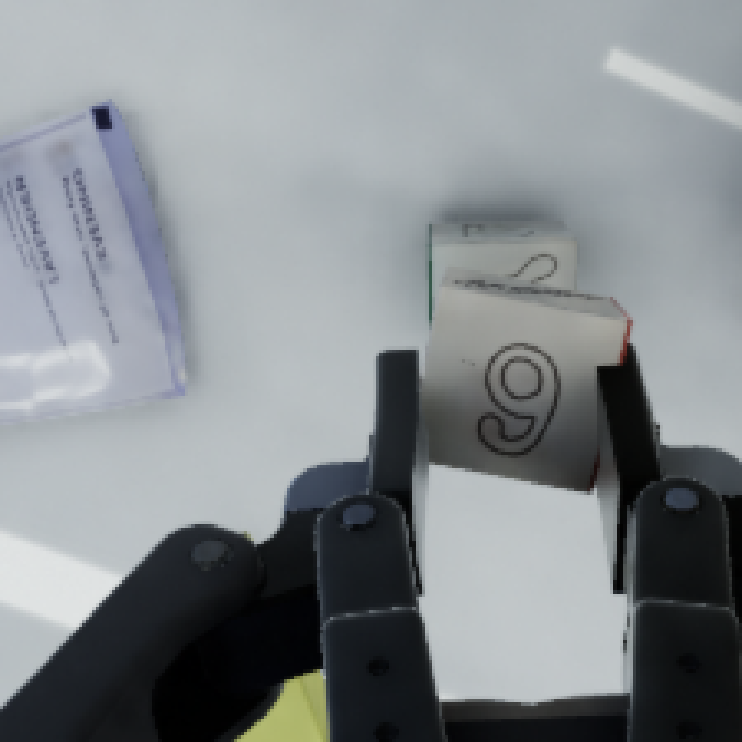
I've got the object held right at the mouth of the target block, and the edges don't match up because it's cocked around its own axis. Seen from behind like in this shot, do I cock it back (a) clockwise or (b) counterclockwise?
b
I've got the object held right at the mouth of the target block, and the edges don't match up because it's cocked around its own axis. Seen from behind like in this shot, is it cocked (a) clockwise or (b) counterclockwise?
a
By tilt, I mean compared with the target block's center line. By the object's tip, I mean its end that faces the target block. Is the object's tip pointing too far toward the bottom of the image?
Yes
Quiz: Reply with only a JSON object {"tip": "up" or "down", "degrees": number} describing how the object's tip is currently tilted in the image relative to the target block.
{"tip": "down", "degrees": 6}
